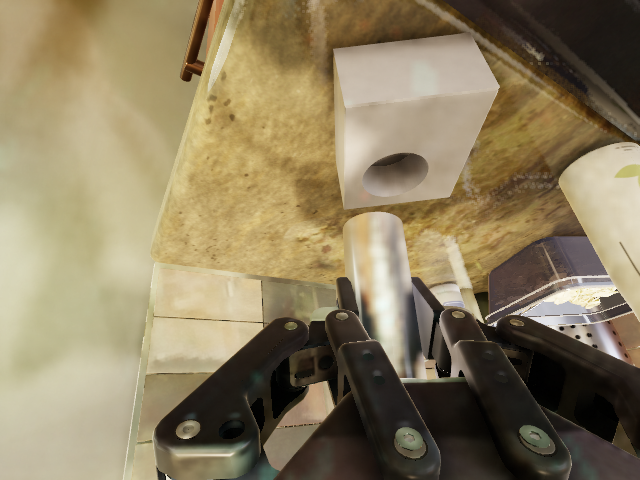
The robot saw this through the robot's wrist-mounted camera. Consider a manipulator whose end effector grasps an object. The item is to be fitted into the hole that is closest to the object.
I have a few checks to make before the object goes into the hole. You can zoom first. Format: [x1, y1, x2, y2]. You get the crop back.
[170, 110, 510, 450]
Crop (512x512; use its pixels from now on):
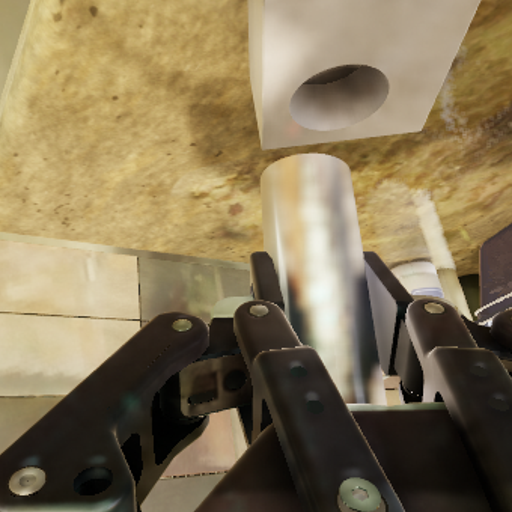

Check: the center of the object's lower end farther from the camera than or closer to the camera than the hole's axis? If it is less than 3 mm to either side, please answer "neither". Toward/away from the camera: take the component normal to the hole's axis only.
farther

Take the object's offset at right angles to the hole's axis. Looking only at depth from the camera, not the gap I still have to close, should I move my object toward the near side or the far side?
Toward the near side.

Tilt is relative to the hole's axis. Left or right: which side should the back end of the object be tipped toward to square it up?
Right

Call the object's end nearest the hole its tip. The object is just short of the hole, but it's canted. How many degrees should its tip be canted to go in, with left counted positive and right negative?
+5°

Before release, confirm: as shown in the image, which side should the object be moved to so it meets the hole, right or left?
Right

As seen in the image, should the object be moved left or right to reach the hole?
Right
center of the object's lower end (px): x=304, y=176
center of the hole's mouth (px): x=338, y=100
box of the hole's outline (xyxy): [289, 64, 389, 130]
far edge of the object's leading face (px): x=311, y=196
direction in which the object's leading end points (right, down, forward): [-0.02, -0.88, 0.48]
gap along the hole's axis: 25 mm
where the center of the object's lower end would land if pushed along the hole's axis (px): x=292, y=120
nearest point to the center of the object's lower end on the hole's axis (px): x=354, y=157
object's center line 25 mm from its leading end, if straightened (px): x=318, y=241
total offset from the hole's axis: 18 mm
